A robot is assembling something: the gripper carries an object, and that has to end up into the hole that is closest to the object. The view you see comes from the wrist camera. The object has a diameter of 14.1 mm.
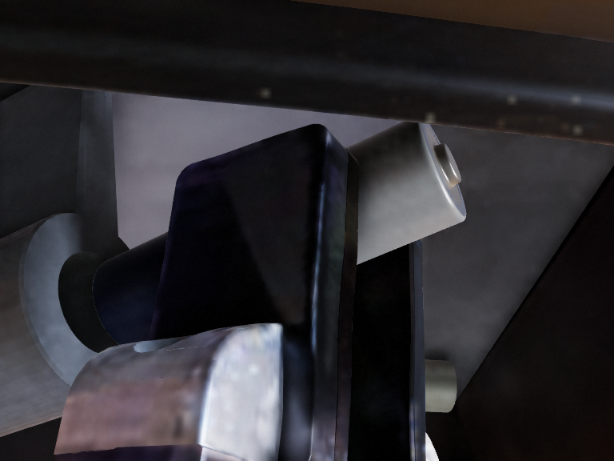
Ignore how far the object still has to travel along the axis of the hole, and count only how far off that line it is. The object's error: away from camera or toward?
Away from the camera.
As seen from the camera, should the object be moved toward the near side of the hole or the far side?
near
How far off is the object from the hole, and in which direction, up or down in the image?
1.9 mm down
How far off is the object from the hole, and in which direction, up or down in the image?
1.9 mm down
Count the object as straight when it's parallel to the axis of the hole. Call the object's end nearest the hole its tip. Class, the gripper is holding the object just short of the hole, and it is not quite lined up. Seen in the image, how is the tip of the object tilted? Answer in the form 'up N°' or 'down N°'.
down 2°
